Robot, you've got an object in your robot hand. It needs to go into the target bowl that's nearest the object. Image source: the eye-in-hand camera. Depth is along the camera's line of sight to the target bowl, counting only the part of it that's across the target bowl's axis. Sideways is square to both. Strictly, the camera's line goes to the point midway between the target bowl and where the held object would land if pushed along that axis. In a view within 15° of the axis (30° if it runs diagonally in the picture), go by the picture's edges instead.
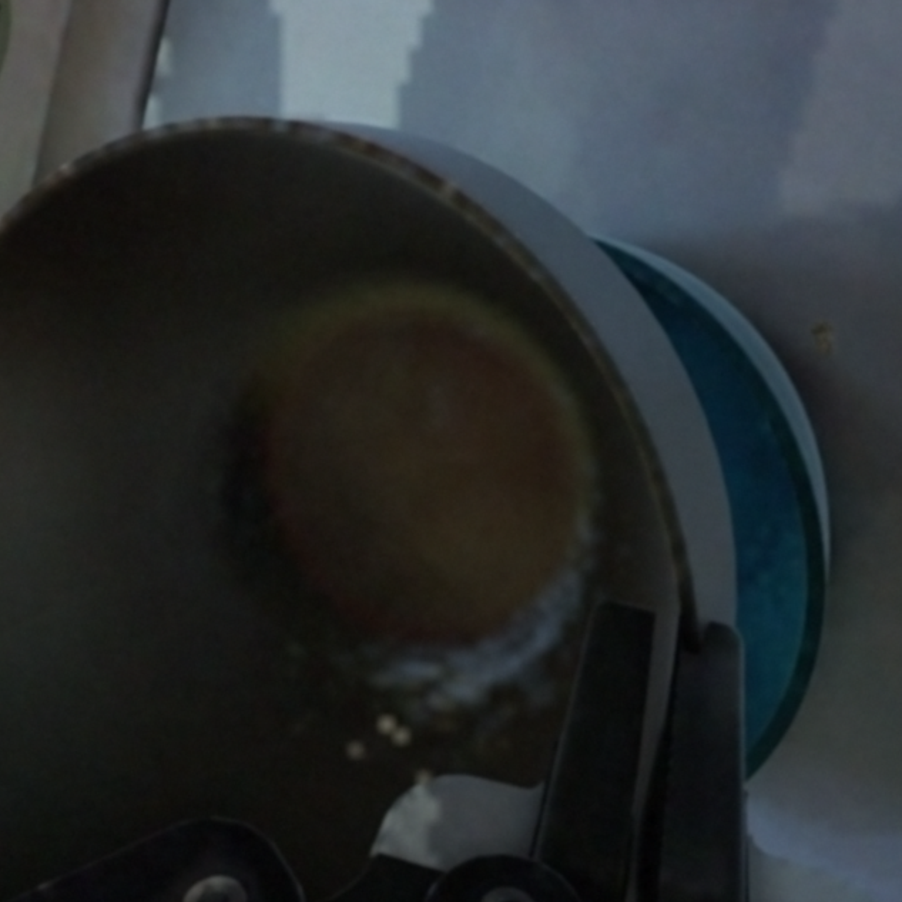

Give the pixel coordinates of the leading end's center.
[421, 464]

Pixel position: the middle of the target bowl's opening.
[515, 520]

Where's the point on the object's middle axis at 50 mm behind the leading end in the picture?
[264, 562]

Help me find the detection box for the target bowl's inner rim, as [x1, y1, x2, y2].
[296, 238, 805, 820]

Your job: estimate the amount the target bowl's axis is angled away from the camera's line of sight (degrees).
33°

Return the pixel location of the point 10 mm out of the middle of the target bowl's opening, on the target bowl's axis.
[491, 537]

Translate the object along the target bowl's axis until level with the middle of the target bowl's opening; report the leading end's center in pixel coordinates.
[489, 431]

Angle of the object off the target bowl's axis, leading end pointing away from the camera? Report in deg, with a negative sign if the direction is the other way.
8

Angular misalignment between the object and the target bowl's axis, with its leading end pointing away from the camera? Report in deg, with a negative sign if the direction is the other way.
8
